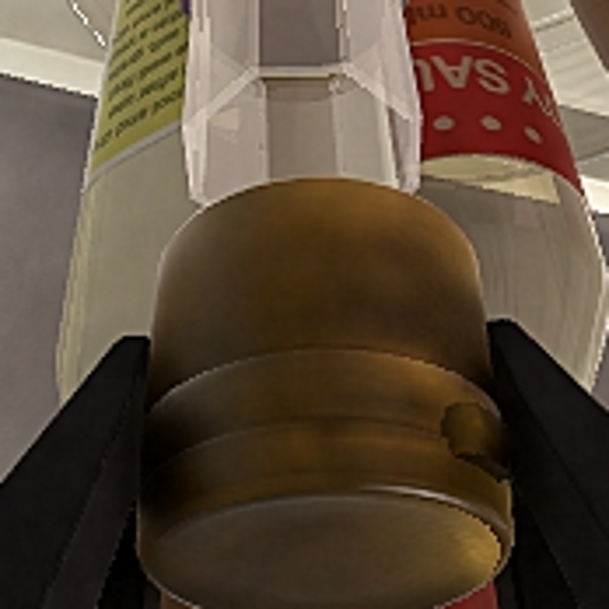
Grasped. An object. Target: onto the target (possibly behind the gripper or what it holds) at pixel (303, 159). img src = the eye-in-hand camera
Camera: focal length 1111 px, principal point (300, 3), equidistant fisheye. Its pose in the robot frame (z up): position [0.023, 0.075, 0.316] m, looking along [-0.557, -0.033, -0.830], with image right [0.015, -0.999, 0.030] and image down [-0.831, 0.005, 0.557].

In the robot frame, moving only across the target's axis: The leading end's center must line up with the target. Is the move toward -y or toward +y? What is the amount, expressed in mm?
+y, 1.1 mm
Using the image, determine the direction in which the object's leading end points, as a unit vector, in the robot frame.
[0.06, -0.02, -1.00]
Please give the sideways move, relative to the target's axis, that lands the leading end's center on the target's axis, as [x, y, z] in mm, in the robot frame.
[4.2, 1.1, 0.0]
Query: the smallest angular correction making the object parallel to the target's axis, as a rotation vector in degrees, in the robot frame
[1, 4, 0]
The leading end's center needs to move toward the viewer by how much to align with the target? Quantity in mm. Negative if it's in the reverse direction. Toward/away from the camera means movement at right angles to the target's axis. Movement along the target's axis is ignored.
4.3
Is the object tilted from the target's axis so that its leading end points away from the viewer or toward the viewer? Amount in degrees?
toward, 3.6°
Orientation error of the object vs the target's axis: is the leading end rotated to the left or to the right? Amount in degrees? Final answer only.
right, 1.2°
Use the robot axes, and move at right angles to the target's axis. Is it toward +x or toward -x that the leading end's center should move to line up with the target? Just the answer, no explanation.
+x
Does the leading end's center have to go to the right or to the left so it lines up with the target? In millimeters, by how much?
left, 0.9 mm
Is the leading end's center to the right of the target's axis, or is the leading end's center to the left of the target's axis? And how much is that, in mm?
right, 0.9 mm
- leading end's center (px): (317, 282)
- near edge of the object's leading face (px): (312, 171)
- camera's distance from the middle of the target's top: 12.6 cm
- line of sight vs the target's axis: 41.9°
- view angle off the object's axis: 51.8°
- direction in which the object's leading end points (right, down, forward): [-0.01, -0.61, 0.79]
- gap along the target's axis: 14.9 mm
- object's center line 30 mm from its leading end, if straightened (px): (331, 529)
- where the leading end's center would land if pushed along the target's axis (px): (312, 186)
